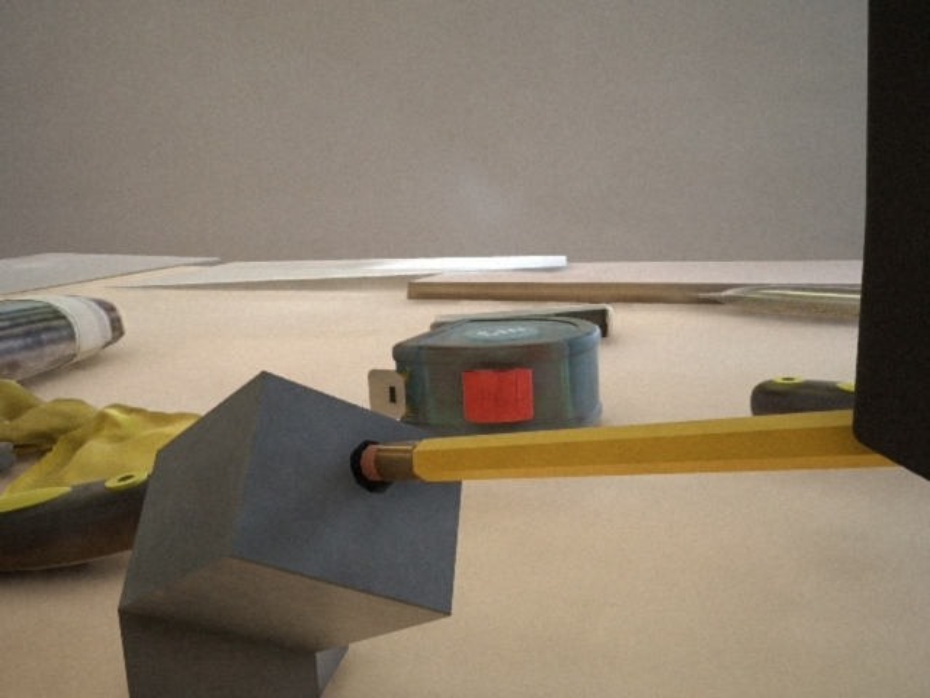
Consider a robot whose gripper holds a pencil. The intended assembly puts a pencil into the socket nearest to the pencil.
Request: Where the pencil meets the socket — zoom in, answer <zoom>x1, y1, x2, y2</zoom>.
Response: <zoom>270, 340, 470, 540</zoom>
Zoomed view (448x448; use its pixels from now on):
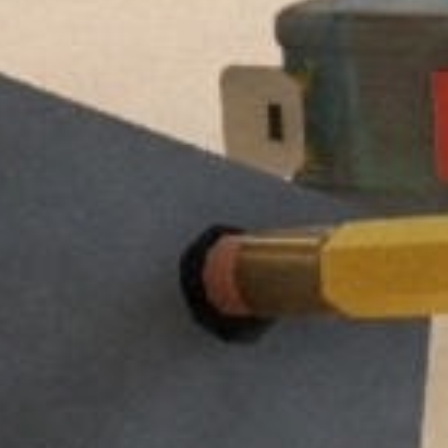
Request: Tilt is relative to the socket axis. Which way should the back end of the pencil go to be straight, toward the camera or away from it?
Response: Toward the camera, by 5°.
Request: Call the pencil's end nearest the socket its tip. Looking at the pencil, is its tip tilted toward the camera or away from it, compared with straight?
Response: toward
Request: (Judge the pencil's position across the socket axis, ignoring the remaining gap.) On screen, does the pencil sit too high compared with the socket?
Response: Yes
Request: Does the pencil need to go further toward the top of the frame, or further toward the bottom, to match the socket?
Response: Further toward the bottom
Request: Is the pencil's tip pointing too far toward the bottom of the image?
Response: No
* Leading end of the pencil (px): [230, 275]
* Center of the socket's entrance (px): [232, 284]
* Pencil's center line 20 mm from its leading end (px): [403, 267]
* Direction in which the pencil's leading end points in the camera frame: [-0.75, 0.11, 0.65]
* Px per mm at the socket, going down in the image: 11.5
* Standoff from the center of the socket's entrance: 1 mm
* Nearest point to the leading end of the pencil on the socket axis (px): [239, 281]
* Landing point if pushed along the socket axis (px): [223, 279]
